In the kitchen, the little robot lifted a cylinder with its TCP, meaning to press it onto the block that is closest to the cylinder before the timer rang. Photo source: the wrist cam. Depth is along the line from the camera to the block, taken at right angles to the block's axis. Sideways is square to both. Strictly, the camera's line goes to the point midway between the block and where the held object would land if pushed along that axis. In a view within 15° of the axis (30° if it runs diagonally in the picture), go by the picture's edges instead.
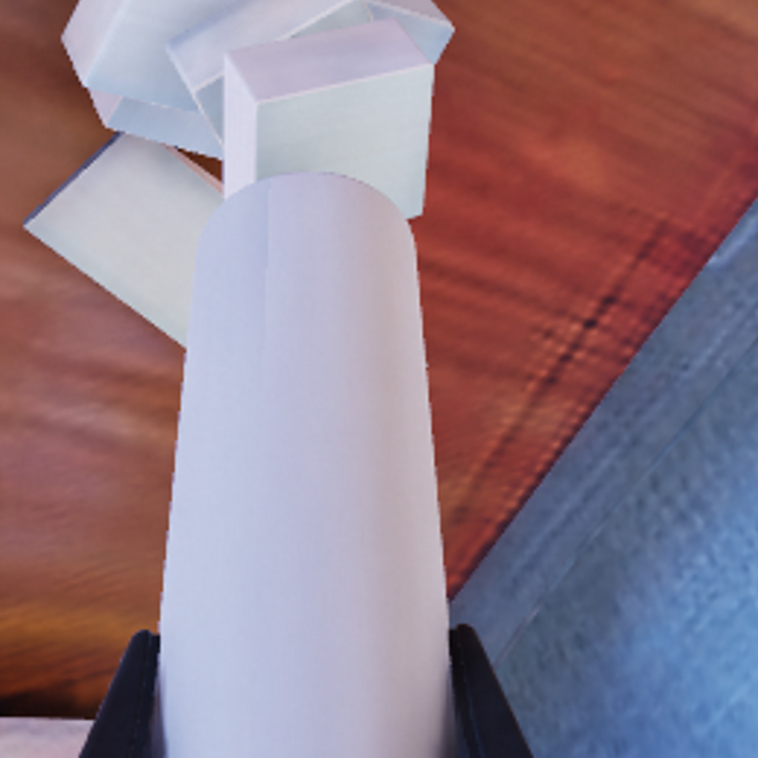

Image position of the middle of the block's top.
[344, 162]

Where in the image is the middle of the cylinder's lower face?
[306, 253]

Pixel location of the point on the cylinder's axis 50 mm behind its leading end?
[312, 568]

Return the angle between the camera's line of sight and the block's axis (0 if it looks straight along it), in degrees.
44°

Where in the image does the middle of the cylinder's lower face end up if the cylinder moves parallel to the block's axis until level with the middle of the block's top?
[257, 170]

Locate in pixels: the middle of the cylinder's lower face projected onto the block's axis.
[397, 242]

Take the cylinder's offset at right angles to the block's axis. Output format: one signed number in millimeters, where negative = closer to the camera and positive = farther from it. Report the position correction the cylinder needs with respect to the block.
8.3

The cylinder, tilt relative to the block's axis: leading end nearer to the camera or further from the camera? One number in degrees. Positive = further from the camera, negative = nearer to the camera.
9

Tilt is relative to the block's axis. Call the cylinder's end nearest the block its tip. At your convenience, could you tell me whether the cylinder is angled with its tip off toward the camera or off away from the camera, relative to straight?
Away

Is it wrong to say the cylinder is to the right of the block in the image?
Yes
